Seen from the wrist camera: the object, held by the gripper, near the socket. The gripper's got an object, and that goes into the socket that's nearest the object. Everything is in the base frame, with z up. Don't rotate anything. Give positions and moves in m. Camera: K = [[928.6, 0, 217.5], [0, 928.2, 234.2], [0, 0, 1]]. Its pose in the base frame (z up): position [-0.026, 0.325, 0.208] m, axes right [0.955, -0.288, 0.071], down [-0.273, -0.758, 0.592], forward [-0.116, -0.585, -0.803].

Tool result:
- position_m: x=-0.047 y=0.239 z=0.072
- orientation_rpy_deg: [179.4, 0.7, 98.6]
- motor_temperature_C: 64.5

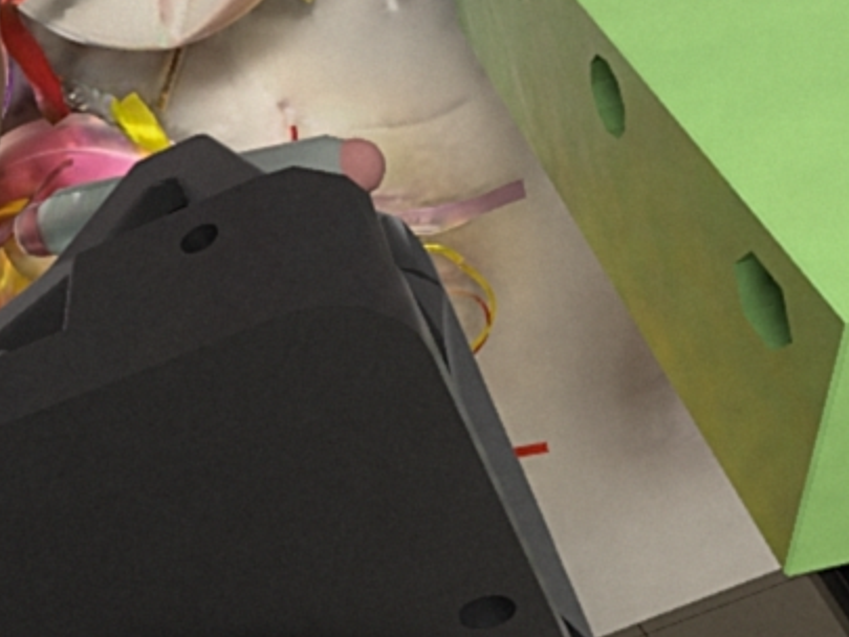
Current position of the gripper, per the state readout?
x=-0.047 y=0.239 z=0.072
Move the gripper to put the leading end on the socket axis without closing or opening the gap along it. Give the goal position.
x=-0.047 y=0.241 z=0.075
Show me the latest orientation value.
[179.4, 0.7, 98.6]
